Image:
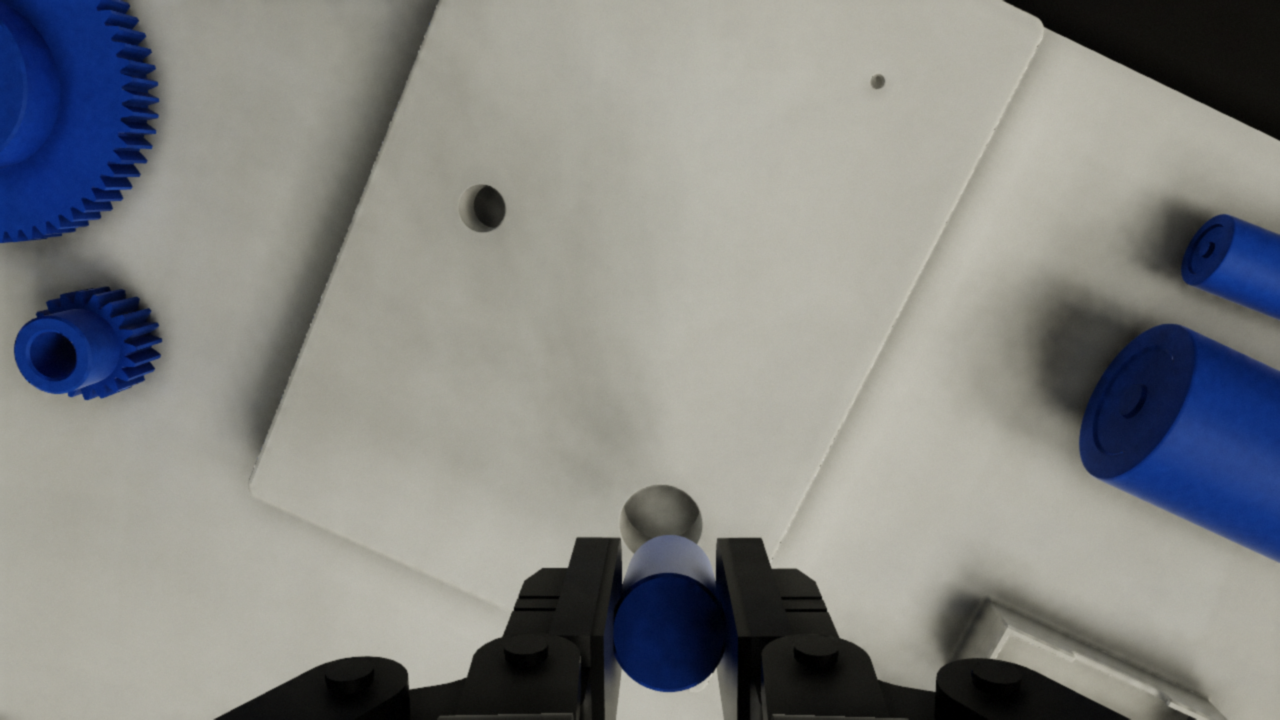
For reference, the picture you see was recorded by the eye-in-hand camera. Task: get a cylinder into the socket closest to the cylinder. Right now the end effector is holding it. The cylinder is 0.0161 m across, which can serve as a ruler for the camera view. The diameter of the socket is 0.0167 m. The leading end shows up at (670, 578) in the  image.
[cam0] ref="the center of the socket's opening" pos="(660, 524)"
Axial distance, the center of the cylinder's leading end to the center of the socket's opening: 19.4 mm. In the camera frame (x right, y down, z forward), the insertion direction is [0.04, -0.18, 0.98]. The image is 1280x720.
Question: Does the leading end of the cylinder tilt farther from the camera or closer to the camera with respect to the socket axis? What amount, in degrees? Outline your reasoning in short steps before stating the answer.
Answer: Leading end at (670, 578)
30 mm back along its center line: (669, 607)
If it were straight, that would be at (667, 655)
The difference has a component of 45.0 px closer to the camera
At about 5.97 px/mm, that's 45.0 / 5.97 = 7.5 mm
Its back end leans asin(7.5 / 30) = 14° that way, so its leading end points farther from the camera
Answer: 14° farther
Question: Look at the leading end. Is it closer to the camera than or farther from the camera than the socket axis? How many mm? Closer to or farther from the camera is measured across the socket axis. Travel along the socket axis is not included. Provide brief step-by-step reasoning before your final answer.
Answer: Leading end at (670, 578), socket at (660, 524)
Gap along the axis ≈ 19.4 mm
Pushed straight in, it lands at (671, 540)
Its miss has a component of 15.2 px farther from the camera
Scale that way ≈ 4.63 px/mm
Offset = 15.2 / 4.63 = 3.3 mm
Answer: 3.3 mm farther
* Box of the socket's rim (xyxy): [619, 484, 701, 563]
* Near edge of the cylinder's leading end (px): (672, 534)
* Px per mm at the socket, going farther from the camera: 4.6
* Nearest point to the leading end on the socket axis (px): (658, 560)
